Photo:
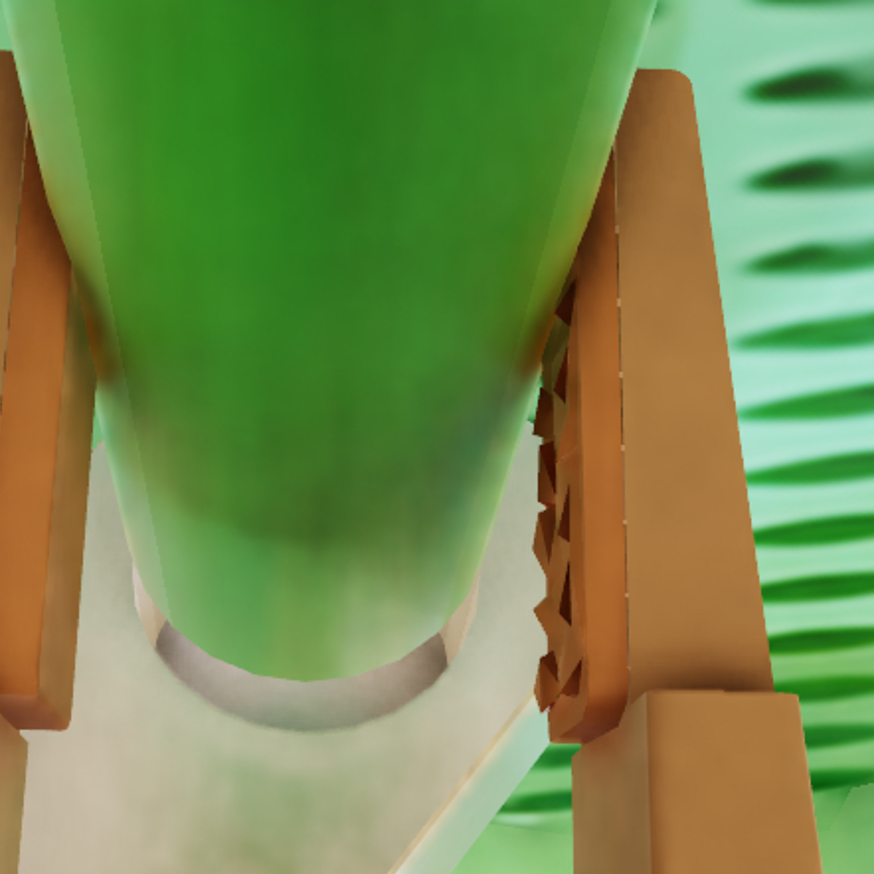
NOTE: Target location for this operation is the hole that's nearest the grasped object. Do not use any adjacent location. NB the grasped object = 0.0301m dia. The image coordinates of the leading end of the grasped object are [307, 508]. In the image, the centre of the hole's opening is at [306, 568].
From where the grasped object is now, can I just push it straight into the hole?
No. Tilt the grasped object's tail end 4° away from the viewer, pivoting on its leading end. Move the grasped object 3.7 mm away from the viewer. Then push it straight in.
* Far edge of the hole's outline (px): [314, 421]
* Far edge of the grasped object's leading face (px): [316, 351]
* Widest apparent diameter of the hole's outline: 348 px
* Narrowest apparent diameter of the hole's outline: 310 px
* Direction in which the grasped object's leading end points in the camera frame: [-0.01, 0.39, 0.92]
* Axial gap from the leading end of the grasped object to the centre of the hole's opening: 18.3 mm
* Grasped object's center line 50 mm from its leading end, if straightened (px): [331, 59]
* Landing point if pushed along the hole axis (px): [302, 603]
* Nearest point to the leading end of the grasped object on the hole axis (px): [312, 470]
